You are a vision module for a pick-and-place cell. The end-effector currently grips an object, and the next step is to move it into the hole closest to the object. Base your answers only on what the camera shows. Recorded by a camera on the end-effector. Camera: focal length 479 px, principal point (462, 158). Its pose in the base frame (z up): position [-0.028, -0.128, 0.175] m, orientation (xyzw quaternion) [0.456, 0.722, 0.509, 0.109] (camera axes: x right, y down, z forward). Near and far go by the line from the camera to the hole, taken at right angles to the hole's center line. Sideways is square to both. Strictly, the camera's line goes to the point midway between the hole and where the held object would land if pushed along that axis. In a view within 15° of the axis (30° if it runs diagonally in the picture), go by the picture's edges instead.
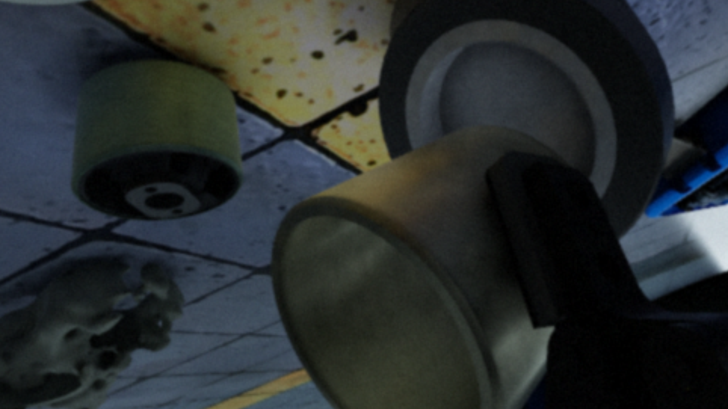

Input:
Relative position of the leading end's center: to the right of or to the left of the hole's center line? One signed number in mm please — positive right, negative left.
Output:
22.4
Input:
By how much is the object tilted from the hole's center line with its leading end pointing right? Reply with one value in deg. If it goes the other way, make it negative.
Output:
7
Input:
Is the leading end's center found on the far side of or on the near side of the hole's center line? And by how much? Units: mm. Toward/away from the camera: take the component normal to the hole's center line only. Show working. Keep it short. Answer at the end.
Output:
Leading end at (502, 228), hole at (499, 136)
Gap along the axis ≈ 28.7 mm
Pushed straight in, it lands at (534, 188)
Its miss has a component of 13.0 px to the far side
Scale that way ≈ 2.27 px/mm
Offset = 13.0 / 2.27 = 5.7 mm
=> far side, 5.7 mm
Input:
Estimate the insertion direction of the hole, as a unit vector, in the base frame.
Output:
[0.00, 0.84, -0.54]
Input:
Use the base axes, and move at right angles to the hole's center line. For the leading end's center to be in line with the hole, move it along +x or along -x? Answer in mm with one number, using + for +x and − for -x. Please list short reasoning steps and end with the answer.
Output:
Move right ≈ -22.4 mm, along [-0.07, 0.54, 0.84]
Move to the far side ≈ -5.7 mm, along [1.00, 0.04, 0.06]
x: -22.4 × -0.07 + -5.7 × 1.0 = -4.1 mm
=> -4.1
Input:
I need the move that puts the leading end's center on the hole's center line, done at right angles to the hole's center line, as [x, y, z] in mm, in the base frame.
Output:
[-4.1, -12.3, -19.2]
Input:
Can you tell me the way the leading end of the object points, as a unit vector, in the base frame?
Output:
[-0.01, 0.90, -0.43]
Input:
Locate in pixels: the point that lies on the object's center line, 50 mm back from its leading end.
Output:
(397, 315)
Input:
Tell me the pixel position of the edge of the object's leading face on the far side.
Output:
(448, 276)
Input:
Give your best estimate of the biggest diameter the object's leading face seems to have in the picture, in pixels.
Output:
221 px
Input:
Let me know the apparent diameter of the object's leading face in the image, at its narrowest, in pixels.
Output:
166 px
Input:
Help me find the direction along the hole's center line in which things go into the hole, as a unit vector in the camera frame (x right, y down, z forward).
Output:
[0.48, -0.39, 0.78]
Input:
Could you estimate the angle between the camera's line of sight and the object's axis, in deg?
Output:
41°
